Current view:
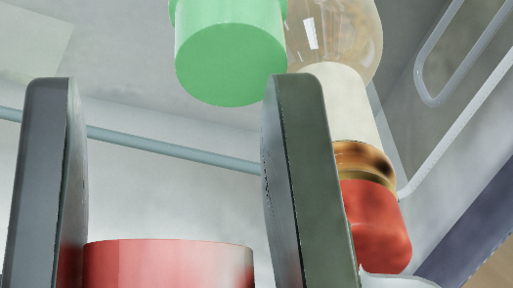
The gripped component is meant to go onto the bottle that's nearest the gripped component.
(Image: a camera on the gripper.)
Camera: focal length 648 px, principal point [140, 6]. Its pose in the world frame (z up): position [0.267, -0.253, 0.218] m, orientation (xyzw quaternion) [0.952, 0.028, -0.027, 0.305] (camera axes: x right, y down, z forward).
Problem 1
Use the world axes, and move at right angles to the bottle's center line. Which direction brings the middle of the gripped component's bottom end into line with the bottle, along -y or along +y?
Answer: +y
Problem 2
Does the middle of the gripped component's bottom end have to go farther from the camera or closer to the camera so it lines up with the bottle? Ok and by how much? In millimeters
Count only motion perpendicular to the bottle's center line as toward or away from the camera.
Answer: 2 mm closer
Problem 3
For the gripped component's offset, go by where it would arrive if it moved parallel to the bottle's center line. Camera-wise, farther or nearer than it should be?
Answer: Farther
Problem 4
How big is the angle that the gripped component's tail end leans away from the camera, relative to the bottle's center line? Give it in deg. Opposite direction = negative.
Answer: +28.9
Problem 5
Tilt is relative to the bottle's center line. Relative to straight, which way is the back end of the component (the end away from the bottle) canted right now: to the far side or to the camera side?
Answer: Far side
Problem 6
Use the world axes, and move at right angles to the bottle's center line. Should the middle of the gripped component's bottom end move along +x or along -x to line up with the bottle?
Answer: +x
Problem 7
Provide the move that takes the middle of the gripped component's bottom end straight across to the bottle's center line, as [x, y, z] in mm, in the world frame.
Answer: [10.4, 3.1, 0.0]
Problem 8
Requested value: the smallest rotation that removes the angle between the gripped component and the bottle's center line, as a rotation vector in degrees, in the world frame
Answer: [-29, -3, 0]
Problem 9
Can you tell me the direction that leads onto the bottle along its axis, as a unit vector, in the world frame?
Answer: [0.00, 0.00, -1.00]
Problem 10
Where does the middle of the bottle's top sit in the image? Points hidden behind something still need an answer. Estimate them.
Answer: [230, 67]
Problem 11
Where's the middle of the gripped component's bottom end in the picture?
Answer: [167, 248]
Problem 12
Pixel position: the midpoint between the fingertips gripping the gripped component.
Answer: [173, 102]
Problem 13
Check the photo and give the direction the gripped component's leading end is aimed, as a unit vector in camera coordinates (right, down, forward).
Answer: [0.03, -0.90, 0.43]
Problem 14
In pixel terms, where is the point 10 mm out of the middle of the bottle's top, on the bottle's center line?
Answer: [233, 104]
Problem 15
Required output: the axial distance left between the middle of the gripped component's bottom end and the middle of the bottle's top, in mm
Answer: 38
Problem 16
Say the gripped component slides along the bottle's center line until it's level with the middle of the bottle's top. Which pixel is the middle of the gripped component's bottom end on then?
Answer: [174, 75]
